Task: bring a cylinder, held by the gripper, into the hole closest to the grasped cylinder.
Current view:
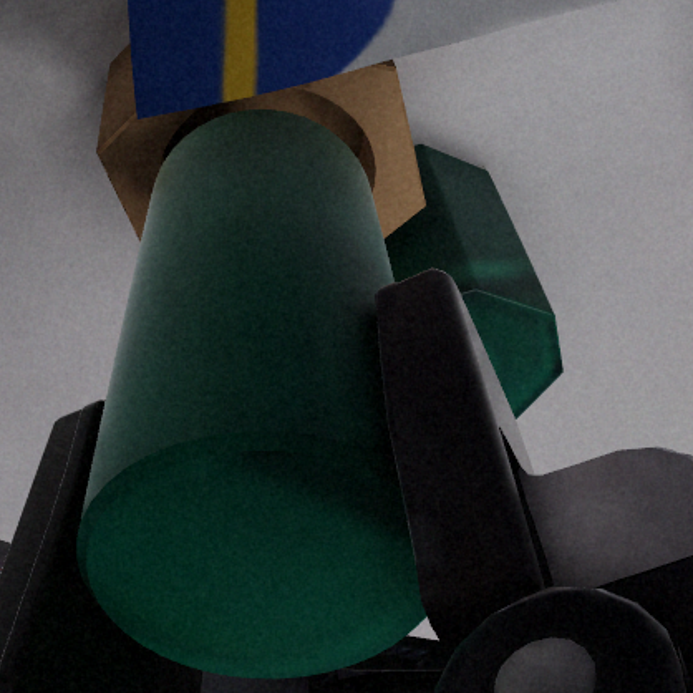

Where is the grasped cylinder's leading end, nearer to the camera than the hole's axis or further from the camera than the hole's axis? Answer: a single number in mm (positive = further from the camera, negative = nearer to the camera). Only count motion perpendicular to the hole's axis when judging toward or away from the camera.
-3.4
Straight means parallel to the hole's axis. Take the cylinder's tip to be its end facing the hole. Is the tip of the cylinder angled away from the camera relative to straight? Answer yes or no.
yes
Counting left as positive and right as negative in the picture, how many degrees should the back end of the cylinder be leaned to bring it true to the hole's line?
-4°
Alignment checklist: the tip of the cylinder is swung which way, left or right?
right
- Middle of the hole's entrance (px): [268, 181]
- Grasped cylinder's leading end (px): [261, 212]
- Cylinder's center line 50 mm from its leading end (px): [248, 477]
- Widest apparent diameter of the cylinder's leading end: 221 px
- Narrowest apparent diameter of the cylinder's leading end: 199 px
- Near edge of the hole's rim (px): [256, 87]
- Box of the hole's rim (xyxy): [158, 86, 374, 264]
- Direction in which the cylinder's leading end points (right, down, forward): [0.03, -0.44, 0.90]
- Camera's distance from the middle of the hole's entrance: 12.7 cm
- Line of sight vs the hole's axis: 37 degrees
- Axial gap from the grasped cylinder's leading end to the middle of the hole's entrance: 11.3 mm
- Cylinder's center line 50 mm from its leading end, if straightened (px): [299, 547]
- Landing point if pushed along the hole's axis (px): [256, 163]
